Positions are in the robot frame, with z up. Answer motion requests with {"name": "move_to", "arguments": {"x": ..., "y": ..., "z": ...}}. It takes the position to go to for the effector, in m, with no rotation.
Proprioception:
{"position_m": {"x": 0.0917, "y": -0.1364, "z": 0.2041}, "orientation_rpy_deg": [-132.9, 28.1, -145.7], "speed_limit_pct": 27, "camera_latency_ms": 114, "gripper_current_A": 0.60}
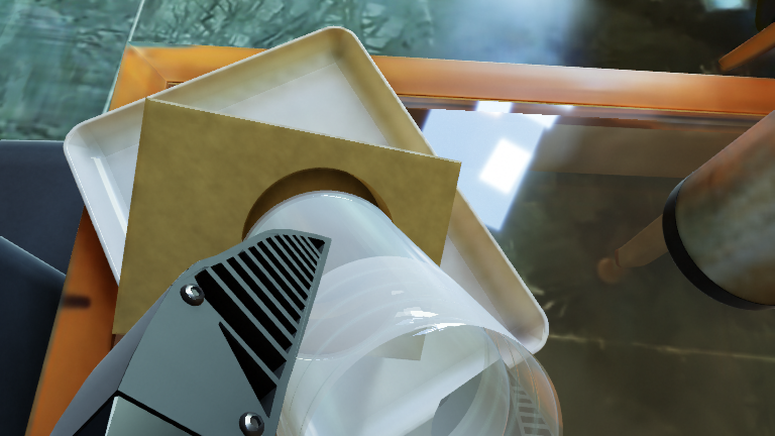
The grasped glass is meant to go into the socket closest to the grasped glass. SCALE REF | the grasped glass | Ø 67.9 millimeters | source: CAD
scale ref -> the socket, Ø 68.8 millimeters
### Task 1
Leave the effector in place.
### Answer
{"name": "move_to", "arguments": {"x": 0.0917, "y": -0.1364, "z": 0.2041}}
